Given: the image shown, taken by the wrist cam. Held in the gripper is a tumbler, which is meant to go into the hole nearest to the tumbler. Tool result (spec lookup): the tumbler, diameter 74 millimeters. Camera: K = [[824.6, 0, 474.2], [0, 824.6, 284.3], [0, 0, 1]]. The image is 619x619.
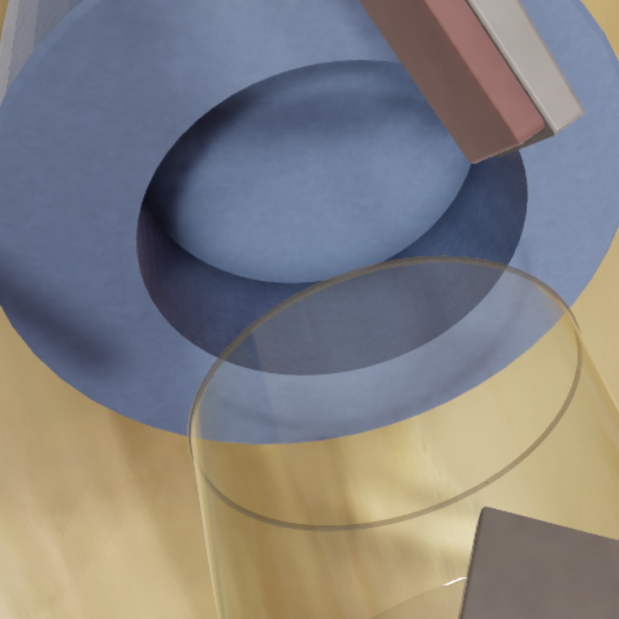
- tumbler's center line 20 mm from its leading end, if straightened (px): (428,498)
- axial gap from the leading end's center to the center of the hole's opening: 30.3 mm
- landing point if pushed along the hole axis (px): (360,301)
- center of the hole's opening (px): (346,240)
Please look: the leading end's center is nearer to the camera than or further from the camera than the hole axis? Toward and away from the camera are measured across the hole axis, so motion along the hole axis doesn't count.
further
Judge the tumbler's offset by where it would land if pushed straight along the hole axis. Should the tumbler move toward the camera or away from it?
toward
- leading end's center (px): (397,409)
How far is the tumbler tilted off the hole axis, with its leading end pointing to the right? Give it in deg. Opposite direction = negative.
+1
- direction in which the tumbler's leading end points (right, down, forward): [-0.31, -0.65, 0.69]
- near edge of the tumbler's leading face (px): (348,269)
